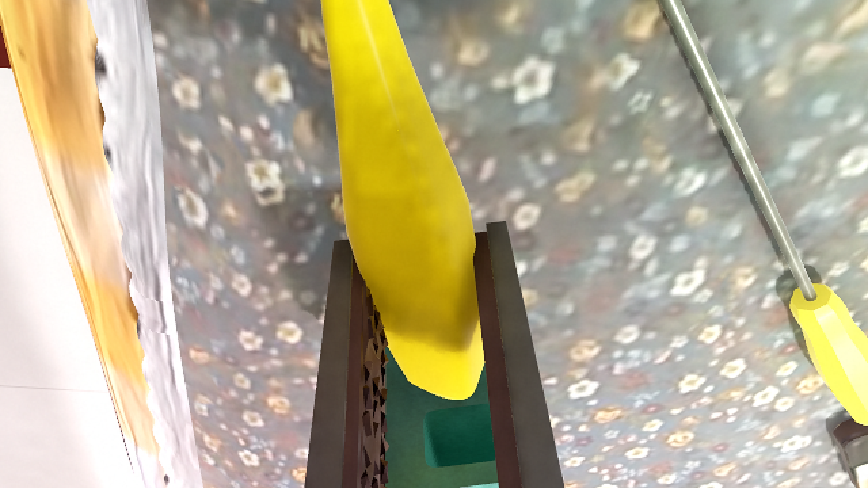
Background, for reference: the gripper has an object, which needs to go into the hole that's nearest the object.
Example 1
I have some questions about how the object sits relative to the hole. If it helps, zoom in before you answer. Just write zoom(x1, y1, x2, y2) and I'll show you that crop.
zoom(310, 88, 710, 488)
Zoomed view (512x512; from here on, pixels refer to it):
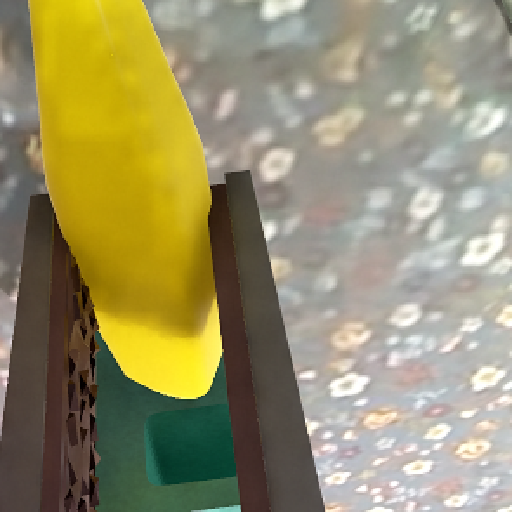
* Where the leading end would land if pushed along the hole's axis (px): (188, 427)
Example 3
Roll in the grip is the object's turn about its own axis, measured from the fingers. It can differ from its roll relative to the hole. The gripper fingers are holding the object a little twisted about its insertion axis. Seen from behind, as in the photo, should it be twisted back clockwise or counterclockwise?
Counterclockwise
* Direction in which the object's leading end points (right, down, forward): [0.13, 0.62, 0.78]
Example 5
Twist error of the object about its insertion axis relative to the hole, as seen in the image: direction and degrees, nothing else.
clockwise 26°
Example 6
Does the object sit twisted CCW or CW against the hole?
It sits twisted 26° CW.
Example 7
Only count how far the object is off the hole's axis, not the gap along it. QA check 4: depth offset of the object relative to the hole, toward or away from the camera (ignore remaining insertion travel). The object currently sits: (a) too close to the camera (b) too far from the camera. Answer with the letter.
b
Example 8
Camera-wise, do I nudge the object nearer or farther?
nearer
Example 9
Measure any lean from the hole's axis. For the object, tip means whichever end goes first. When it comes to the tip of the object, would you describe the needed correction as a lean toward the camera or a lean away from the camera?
Toward
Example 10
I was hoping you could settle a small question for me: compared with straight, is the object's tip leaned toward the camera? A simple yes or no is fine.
No
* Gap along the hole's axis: 18.6 mm
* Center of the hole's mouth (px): (195, 443)
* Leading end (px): (176, 371)
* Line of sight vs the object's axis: 25°
